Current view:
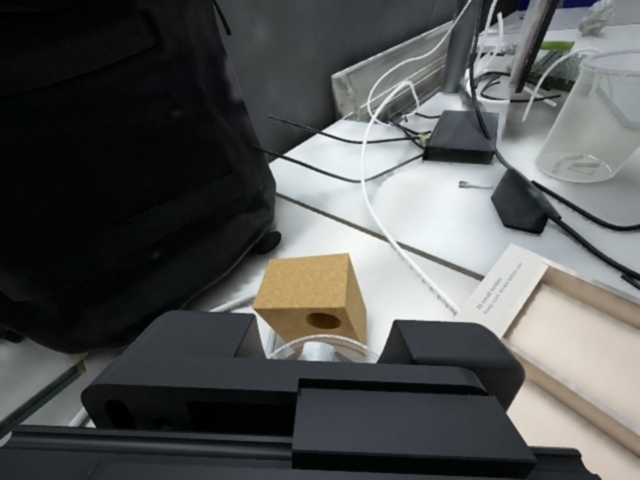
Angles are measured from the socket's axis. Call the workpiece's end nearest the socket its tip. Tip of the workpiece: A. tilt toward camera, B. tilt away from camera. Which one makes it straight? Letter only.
B
